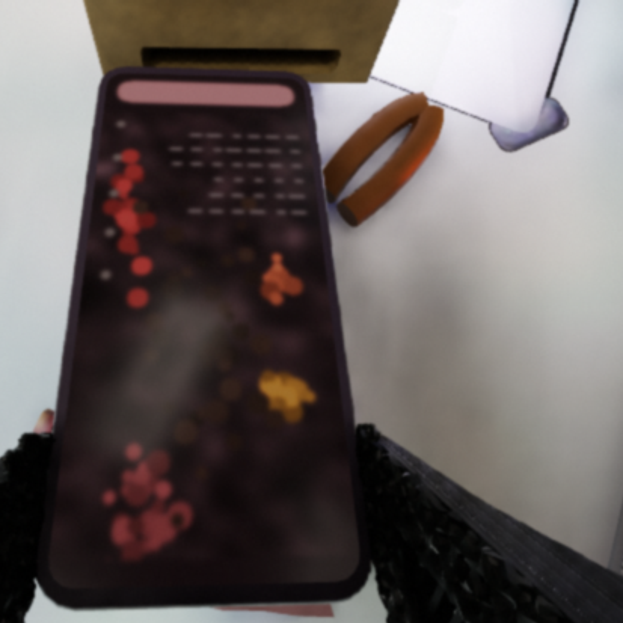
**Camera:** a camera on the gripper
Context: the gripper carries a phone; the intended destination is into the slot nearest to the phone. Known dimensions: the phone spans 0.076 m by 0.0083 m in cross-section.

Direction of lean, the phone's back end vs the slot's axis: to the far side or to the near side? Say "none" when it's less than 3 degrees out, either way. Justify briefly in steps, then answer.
If it were straight, the phone would be seen about 37° from end-on
It's seen about 37° from end-on
Its back end leans 37 - 37 = 0°
=> none
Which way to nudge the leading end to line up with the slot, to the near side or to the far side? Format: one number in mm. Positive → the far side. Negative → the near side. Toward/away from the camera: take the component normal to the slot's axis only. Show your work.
Leading end at (206, 76), slot at (240, 61)
Gap along the axis ≈ 15.0 mm
Pushed straight in, it lands at (206, 48)
Its miss has a component of 14.0 px to the near side
Scale that way ≈ 2.57 px/mm
Offset = 14.0 / 2.57 = 5.4 mm
=> 5.4
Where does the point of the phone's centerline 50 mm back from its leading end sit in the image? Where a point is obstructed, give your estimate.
(206, 187)
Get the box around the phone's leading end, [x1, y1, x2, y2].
[114, 64, 293, 88]
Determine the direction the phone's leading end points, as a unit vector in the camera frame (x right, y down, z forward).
[-0.01, -0.94, 0.35]
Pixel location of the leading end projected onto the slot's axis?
(242, 88)
